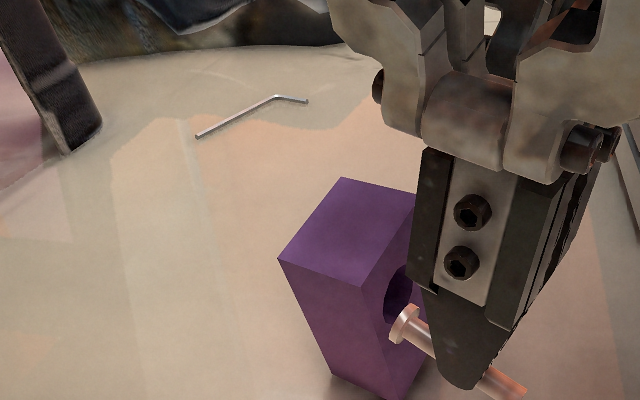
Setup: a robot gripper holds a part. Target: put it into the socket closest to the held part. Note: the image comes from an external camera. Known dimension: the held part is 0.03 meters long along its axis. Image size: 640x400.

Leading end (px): [400, 321]
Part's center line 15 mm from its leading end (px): [457, 358]
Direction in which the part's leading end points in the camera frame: [-0.77, -0.46, 0.44]
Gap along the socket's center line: 6.0 mm
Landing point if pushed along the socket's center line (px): [378, 312]

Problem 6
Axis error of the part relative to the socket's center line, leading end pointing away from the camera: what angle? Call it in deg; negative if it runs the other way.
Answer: -8.3

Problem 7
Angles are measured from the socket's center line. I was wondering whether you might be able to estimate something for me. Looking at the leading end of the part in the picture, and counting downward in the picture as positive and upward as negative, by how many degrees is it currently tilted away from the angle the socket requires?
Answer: -13.2°

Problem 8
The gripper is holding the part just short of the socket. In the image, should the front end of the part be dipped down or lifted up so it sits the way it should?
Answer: down

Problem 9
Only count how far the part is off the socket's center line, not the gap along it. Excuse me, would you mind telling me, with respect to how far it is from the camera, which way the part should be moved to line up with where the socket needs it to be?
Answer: Farther from the camera

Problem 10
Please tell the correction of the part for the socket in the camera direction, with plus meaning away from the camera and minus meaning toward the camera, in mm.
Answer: +8.0 mm
